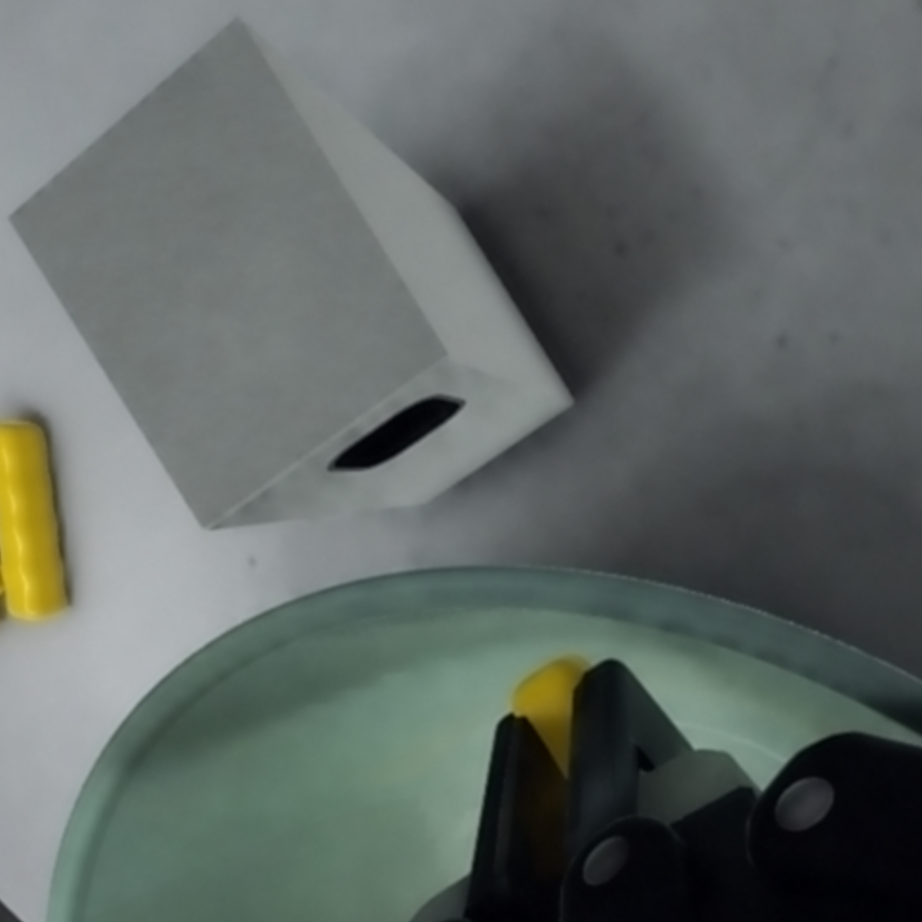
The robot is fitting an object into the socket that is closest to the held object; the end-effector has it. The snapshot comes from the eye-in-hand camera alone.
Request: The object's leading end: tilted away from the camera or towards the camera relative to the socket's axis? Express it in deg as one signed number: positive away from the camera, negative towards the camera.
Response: +7

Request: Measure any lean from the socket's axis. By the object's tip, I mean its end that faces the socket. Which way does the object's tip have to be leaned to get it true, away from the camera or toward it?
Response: Toward

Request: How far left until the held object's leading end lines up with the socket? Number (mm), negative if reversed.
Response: -0.5

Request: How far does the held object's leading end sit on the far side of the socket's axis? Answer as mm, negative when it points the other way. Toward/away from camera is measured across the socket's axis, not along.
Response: +2.3
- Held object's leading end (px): (540, 668)
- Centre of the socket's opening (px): (399, 434)
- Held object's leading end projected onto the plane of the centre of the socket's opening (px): (398, 440)
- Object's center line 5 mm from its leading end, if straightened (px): (559, 698)
